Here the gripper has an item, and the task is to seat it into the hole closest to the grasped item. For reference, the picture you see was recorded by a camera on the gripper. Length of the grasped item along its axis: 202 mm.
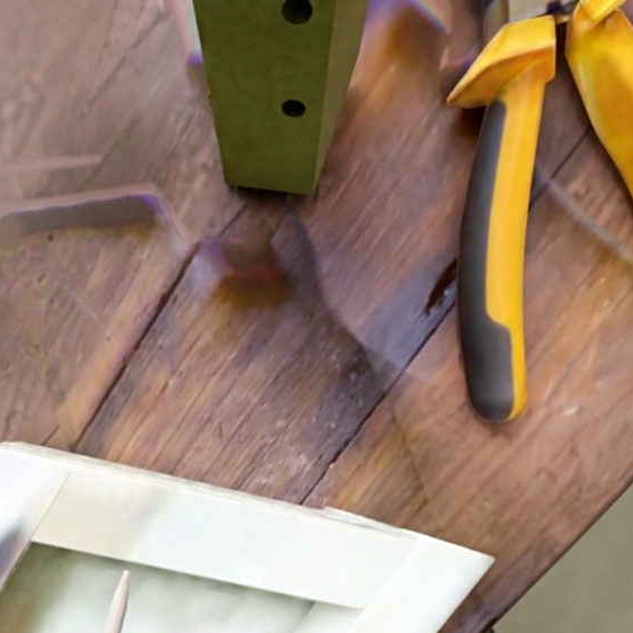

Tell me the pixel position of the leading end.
(127,571)
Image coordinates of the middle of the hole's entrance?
(297,11)
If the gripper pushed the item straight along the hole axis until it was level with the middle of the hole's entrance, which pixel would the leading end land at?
(289,9)
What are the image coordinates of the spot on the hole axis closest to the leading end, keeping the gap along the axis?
(132,572)
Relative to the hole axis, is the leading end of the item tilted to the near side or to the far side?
Far side
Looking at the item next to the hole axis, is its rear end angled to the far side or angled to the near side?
Near side
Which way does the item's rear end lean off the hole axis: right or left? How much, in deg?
Right, 3 deg
